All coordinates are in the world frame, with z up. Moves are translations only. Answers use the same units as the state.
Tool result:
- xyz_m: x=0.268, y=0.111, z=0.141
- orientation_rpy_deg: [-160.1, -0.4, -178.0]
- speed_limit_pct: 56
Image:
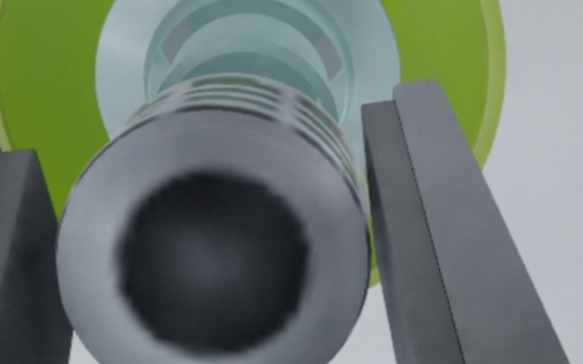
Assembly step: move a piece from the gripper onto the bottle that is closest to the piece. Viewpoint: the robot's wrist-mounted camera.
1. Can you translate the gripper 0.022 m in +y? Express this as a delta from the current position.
x=0.000, y=0.022, z=0.000
